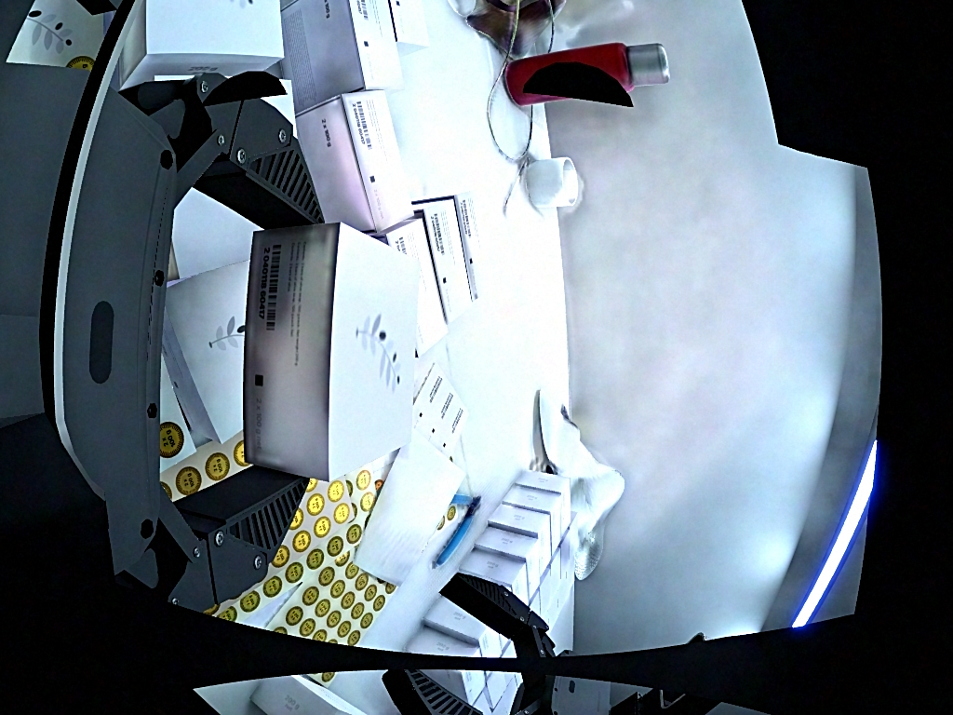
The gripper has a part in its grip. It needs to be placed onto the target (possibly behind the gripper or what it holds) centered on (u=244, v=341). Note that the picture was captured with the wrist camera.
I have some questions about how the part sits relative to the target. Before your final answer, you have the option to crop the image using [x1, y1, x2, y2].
[50, 170, 420, 540]
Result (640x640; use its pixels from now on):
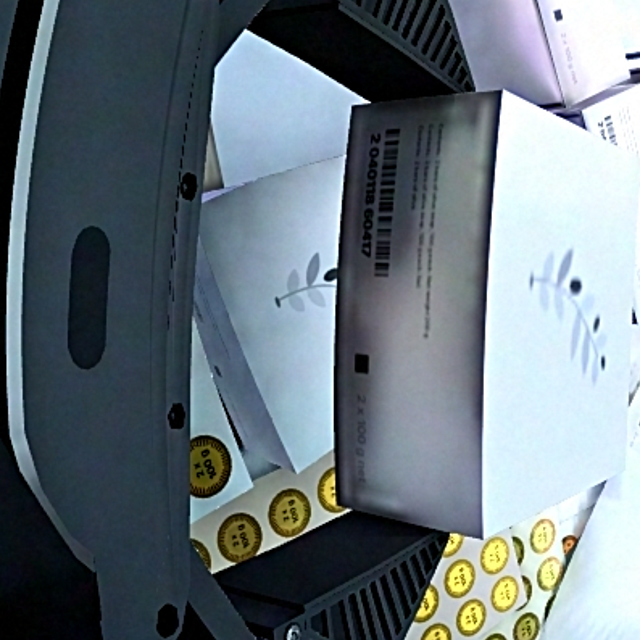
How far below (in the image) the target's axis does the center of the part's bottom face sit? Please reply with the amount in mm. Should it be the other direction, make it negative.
0.6
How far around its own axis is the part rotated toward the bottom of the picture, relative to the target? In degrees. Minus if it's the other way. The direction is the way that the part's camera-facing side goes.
-26.0
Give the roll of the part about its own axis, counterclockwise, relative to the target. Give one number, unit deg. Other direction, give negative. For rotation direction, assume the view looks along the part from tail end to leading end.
-26.0
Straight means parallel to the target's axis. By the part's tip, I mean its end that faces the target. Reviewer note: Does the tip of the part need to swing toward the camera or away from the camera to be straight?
The tip needs to swing 15.7° away from the camera.
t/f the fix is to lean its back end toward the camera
true
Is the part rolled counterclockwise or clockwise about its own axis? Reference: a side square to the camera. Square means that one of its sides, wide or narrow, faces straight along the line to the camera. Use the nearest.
Counterclockwise
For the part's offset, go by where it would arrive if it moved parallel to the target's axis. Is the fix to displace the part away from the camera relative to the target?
Yes
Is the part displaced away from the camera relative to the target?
No
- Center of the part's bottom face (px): (434, 307)
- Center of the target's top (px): (337, 295)
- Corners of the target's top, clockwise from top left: (188, 207), (388, 127), (459, 363), (296, 476)
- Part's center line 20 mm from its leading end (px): (490, 310)
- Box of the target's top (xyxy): [188, 127, 459, 476]
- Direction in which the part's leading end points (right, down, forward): [-0.97, -0.06, 0.24]
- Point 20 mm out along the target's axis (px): (365, 298)
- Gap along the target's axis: 70.3 mm
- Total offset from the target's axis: 7.2 mm
